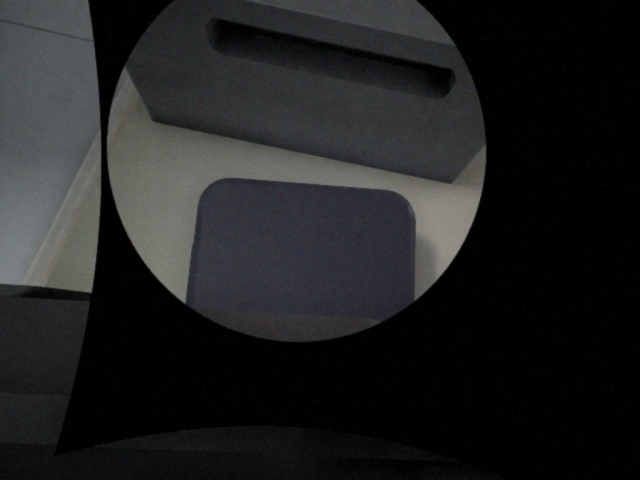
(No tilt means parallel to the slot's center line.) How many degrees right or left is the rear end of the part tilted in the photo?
8° right.
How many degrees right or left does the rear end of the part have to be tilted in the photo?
8° left.
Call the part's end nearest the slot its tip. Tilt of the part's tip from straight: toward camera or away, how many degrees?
Toward, 9°
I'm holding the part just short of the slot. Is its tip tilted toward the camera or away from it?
Toward the camera.
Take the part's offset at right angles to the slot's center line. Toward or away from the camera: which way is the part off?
Away from the camera
